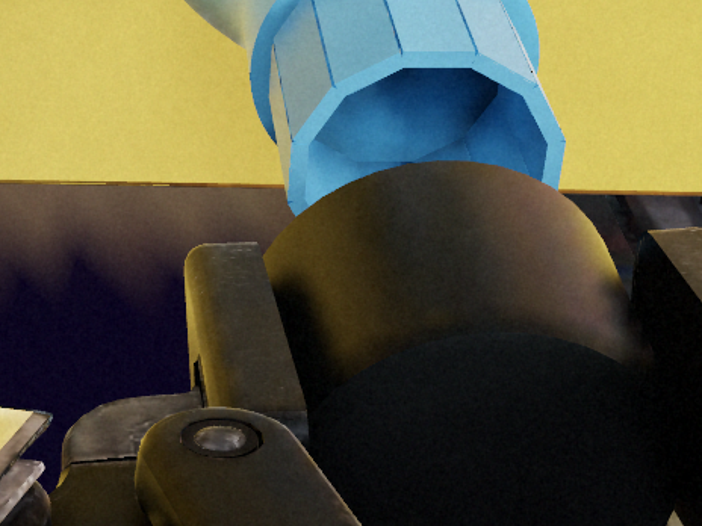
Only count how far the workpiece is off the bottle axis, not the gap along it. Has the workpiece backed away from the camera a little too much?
No
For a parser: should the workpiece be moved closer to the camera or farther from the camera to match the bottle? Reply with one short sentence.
It should be moved farther from the camera.
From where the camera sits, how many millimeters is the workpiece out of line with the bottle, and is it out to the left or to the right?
4.1 mm, to the left
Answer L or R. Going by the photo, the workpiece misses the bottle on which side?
L
